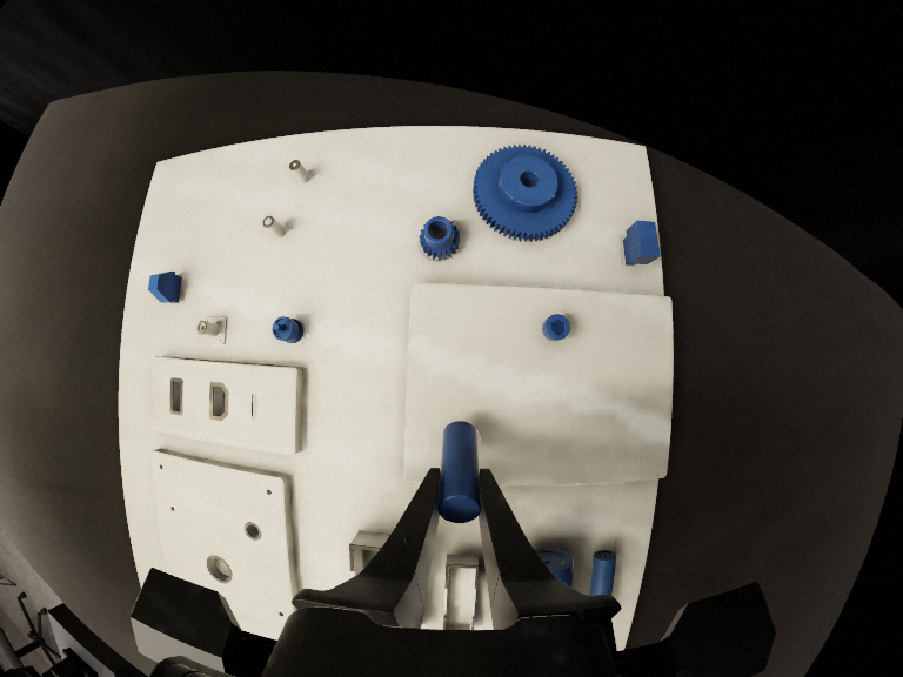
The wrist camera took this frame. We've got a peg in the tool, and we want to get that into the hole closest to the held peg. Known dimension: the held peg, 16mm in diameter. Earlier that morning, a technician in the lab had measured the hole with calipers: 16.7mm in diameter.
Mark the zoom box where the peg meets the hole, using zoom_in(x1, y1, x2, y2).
zoom_in(340, 360, 510, 530)
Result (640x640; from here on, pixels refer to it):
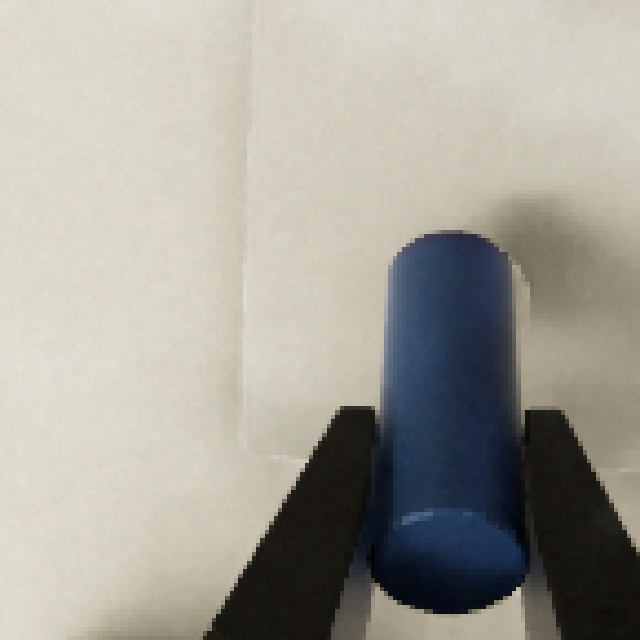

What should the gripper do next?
Swing the peg's back end 27.7° toward the top of the picture, pivoting on its leading end. Move the peg 2.2 mm to the right and 5.2 mm toward the bottom of the picture. Then push it straight in.
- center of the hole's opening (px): (467, 299)
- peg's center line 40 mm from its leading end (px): (449, 504)
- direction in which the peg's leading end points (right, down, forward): [0.02, -0.38, 0.93]

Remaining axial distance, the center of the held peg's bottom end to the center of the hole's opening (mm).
Unclear when looking along the axis: probably 0 to 20 mm. A look from the side would settle it.
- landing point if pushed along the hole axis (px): (451, 262)
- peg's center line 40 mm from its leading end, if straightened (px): (449, 341)
